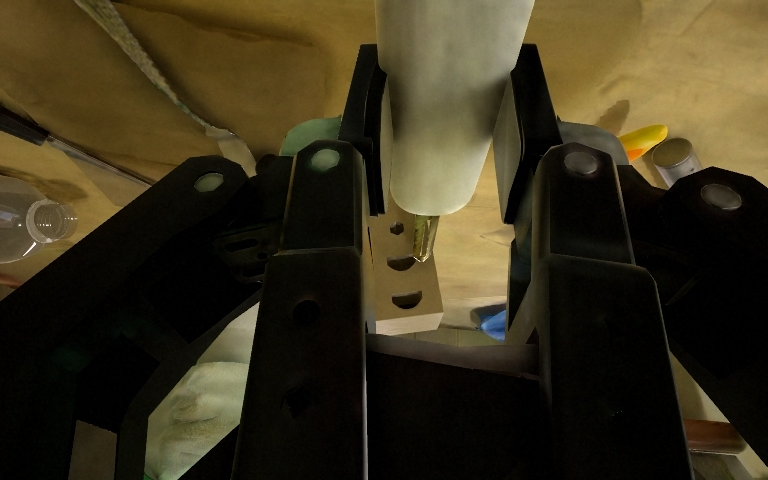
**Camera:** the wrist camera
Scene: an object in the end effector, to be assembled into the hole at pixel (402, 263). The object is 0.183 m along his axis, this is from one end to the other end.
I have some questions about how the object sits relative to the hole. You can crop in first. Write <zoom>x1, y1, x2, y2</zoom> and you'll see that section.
<zoom>330, 190, 460, 320</zoom>
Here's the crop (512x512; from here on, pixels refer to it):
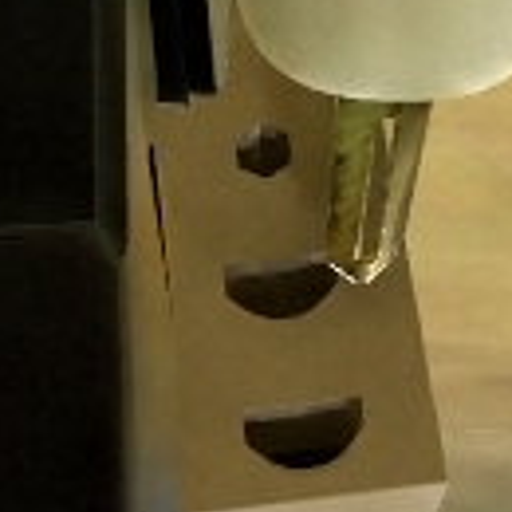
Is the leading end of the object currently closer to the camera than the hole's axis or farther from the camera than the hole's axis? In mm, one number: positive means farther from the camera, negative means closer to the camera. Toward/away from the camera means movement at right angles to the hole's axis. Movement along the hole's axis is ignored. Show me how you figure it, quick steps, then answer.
Leading end at [362, 280], hole at [283, 287]
Gap along the axis ≈ 1.4 mm
Pushed straight in, it lands at [362, 284]
Its miss has a component of 8.9 px farther from the camera
Scale that way ≈ 7.13 px/mm
Offset = 8.9 / 7.13 = 1.2 mm
Answer: 1.2
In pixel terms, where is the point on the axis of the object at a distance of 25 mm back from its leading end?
[372, 206]
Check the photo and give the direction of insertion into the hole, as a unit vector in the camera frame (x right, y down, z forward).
[0.04, 0.39, 0.92]
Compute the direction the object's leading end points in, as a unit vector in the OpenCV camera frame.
[0.04, 0.39, 0.92]
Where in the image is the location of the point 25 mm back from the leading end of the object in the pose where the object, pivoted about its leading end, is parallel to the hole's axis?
[372, 207]
